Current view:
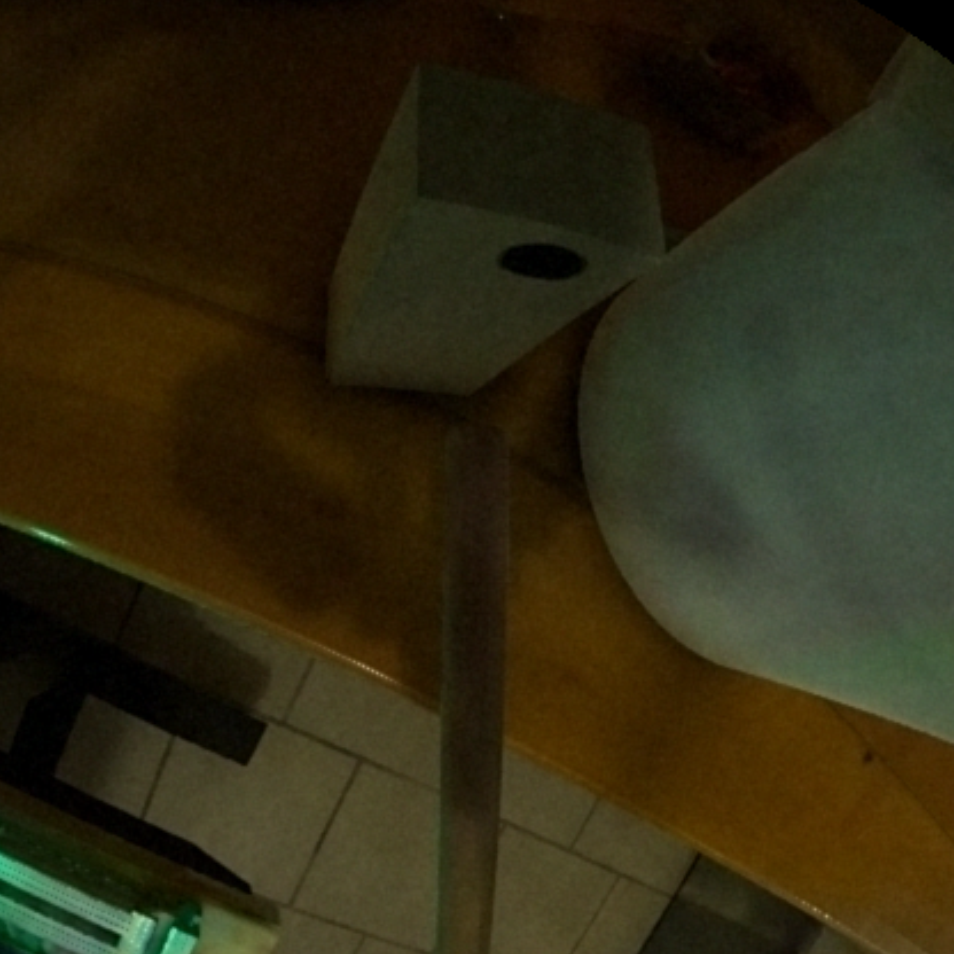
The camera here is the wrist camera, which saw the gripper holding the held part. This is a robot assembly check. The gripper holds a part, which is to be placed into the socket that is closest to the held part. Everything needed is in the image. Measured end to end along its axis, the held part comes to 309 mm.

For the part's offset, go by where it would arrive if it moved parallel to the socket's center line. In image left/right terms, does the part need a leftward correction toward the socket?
No

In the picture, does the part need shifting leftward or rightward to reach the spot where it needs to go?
It needs shifting rightward.

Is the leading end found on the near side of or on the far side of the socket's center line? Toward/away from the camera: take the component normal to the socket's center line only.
Far side

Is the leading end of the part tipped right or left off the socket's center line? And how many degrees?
Left, 1°
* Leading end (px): x=477, y=425
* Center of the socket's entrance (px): x=542, y=263
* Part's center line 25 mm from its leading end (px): x=477, y=552
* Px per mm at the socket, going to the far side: 2.5
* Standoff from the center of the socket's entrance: 31.5 mm
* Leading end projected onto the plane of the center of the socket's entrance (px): x=477, y=282
